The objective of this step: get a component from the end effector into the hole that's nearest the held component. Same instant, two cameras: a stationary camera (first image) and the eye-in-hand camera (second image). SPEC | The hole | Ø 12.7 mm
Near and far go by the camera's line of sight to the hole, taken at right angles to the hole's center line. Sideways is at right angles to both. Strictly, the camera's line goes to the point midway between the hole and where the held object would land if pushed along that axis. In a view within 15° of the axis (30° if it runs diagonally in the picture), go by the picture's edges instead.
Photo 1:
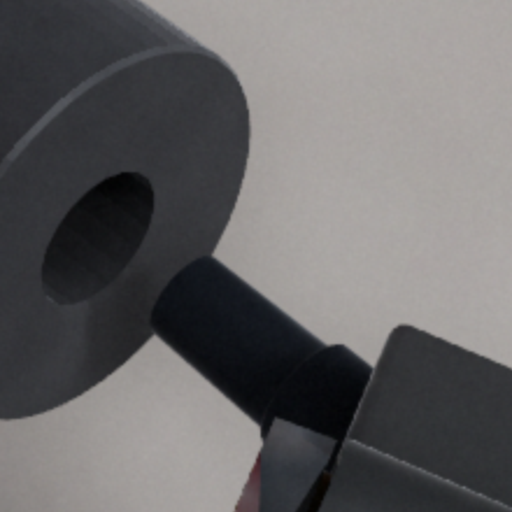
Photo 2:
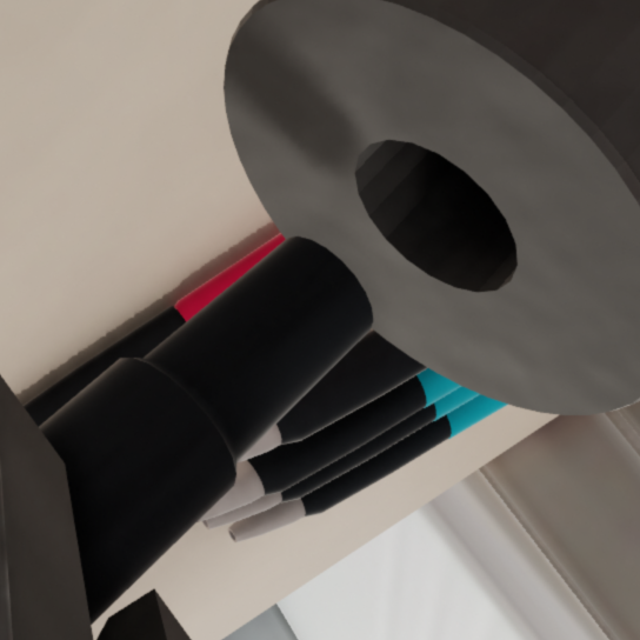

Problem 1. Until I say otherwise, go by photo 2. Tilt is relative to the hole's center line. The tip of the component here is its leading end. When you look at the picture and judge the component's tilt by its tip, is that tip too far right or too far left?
The tip is too far right.

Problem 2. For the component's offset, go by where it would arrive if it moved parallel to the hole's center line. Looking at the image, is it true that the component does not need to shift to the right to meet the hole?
No

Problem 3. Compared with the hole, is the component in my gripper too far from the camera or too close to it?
It's too far from the camera.

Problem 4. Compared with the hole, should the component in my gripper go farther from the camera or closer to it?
It should go closer to the camera.

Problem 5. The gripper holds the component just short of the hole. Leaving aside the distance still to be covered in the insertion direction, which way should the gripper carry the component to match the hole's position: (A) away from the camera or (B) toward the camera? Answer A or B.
B
